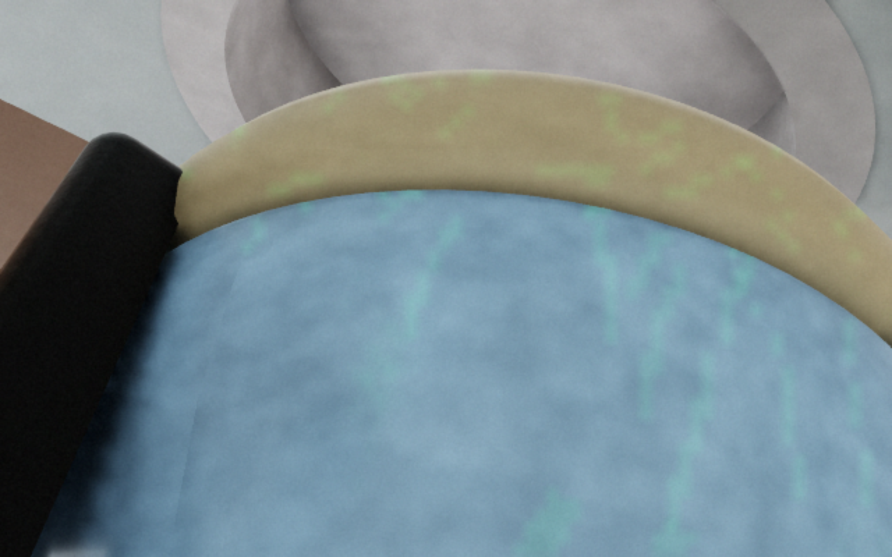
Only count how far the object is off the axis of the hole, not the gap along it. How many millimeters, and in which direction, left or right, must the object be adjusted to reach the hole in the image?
7.1 mm, left
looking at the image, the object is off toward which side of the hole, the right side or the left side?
the right side
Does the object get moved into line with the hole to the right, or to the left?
left
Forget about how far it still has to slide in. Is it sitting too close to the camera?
Yes
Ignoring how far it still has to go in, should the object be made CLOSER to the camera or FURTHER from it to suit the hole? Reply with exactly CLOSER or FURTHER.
FURTHER
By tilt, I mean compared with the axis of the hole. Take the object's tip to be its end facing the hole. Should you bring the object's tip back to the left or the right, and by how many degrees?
The right, 4°
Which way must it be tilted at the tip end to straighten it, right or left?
right
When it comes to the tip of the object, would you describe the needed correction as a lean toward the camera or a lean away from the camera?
Toward
